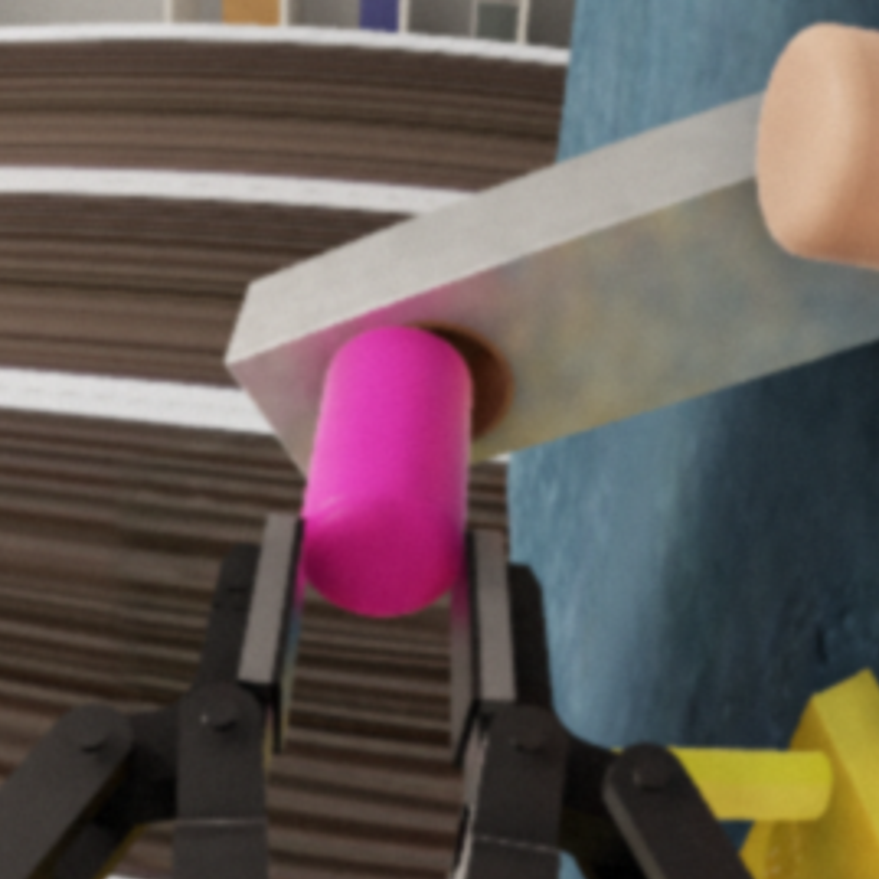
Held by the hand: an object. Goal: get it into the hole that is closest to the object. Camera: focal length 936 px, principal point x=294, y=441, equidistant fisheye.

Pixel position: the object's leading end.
x=398, y=387

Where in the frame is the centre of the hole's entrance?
x=431, y=389

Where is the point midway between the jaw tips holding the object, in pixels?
x=379, y=582

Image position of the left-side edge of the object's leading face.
x=326, y=382

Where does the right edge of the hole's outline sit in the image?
x=506, y=395

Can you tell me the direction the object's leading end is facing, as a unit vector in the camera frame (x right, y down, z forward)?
[0.13, -0.61, 0.78]

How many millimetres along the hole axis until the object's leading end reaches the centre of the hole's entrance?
2 mm

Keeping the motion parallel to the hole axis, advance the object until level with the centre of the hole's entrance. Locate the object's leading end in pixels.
x=399, y=381

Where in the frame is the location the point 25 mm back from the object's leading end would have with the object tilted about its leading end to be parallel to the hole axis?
x=390, y=466

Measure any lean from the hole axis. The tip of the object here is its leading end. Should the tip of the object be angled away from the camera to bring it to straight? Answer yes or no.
no

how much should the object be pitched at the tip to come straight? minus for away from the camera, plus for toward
+4°

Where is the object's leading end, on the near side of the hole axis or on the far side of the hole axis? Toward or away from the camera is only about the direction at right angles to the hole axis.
Near side
